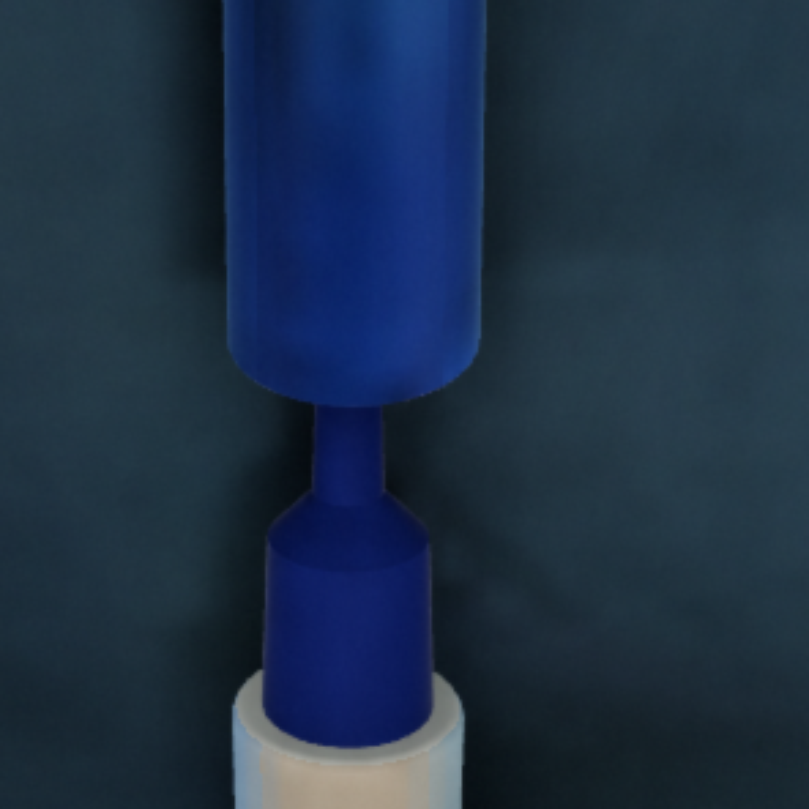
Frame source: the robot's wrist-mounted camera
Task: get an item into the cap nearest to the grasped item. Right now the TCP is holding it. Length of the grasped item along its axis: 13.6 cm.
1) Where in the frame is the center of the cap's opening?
(352, 337)

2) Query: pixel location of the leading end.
(348, 385)

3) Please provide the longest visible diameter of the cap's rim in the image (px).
233 px

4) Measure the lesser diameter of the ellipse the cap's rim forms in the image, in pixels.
125 px

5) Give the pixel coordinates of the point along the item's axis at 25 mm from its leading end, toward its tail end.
(347, 741)

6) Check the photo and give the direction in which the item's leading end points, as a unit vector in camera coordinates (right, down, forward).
[-0.04, -0.91, -0.41]

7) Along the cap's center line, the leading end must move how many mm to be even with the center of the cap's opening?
6 mm

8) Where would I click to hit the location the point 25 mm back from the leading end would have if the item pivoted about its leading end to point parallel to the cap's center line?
(348, 695)

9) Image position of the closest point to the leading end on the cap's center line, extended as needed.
(352, 425)

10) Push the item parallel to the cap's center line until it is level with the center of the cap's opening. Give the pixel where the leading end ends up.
(348, 298)

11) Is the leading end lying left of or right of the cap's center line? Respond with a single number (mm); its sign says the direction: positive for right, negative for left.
0

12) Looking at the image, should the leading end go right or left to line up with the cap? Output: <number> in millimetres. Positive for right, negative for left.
0

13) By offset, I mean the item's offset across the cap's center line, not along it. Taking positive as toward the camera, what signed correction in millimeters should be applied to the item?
+4 mm

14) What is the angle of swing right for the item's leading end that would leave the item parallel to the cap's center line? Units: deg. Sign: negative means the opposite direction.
0

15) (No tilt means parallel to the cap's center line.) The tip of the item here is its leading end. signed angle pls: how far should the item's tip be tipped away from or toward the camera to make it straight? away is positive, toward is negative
-11°

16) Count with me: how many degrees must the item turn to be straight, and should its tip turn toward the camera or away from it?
11 degrees, toward the camera.
